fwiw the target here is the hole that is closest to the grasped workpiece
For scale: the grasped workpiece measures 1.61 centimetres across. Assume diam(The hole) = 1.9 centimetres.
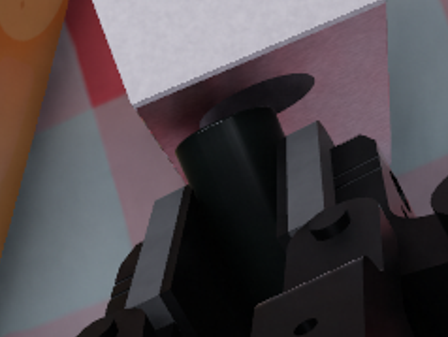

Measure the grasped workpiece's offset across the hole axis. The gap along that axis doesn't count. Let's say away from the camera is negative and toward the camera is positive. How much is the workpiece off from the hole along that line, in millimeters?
+3.2 mm

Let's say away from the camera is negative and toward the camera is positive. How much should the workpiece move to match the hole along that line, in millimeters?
-3.2 mm

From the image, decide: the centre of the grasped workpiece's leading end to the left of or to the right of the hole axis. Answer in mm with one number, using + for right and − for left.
-6.1

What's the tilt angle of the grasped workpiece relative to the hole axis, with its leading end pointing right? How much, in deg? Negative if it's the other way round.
-1.1

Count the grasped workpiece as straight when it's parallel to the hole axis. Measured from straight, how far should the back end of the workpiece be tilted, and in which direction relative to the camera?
4.5°, toward the camera
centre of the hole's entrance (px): (257, 103)
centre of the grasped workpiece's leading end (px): (224, 129)
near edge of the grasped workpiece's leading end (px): (218, 118)
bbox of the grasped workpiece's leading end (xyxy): [174, 104, 273, 153]
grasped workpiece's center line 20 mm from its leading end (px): (278, 255)
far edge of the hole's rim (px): (263, 120)
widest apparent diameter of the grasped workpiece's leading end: 108 px
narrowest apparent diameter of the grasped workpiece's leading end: 23 px
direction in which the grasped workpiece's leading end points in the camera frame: [-0.40, -0.85, 0.35]
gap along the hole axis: 2.6 mm
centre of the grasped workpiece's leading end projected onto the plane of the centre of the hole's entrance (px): (217, 113)
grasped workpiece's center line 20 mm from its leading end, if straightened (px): (275, 254)
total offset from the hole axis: 6.9 mm
